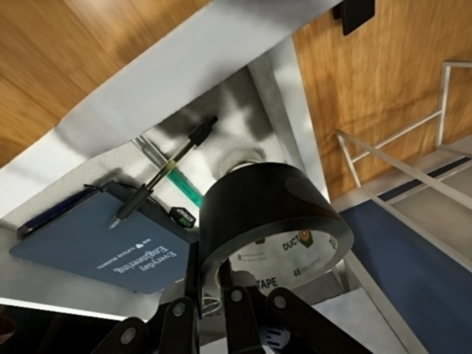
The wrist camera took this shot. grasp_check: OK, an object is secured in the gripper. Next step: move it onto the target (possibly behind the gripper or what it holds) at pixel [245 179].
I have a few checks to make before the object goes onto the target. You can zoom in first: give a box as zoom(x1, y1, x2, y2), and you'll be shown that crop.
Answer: zoom(180, 110, 360, 290)
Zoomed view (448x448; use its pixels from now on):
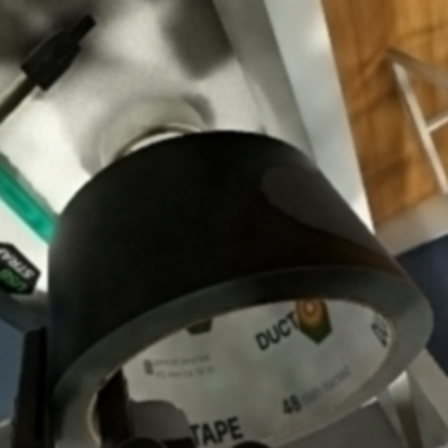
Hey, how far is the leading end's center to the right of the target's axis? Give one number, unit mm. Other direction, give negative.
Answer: +1
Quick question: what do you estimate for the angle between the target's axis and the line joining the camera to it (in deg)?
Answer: 41.6
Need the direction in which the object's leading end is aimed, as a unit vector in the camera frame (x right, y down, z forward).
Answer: [-0.17, -0.62, 0.77]
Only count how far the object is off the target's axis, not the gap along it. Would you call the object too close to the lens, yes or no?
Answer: No
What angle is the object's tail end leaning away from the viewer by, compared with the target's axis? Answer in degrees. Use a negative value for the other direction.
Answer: +0.1
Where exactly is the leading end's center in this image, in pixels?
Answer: (192, 246)
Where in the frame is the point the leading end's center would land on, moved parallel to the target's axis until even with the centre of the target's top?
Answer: (166, 178)
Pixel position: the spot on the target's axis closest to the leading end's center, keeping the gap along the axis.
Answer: (188, 242)
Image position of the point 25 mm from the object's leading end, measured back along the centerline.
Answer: (214, 309)
